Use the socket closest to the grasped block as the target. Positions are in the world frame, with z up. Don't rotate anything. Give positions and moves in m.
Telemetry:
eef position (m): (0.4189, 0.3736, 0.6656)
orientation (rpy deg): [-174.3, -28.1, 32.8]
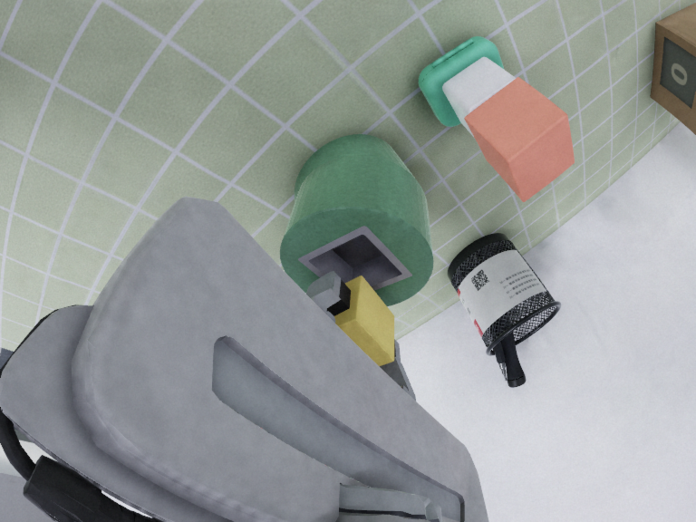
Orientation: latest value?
[-174.3, -28.1, 32.8]
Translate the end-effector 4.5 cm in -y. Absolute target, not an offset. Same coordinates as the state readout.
(0.4189, 0.3286, 0.6656)
